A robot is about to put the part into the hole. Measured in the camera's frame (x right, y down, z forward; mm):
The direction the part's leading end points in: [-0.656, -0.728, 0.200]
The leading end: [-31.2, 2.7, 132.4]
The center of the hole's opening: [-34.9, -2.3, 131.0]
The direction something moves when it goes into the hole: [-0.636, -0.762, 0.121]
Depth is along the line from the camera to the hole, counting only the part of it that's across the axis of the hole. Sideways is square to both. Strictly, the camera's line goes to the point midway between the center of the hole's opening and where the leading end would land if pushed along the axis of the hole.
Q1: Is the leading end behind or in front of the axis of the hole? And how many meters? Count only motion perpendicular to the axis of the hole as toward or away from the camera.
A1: Behind, 0.0022 m

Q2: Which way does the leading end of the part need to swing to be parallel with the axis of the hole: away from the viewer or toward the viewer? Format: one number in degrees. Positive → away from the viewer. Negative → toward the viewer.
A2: -4.9

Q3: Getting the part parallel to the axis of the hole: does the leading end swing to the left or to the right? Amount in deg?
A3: Right, 1.2°

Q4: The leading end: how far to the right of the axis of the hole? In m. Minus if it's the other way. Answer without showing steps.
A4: 0.0000
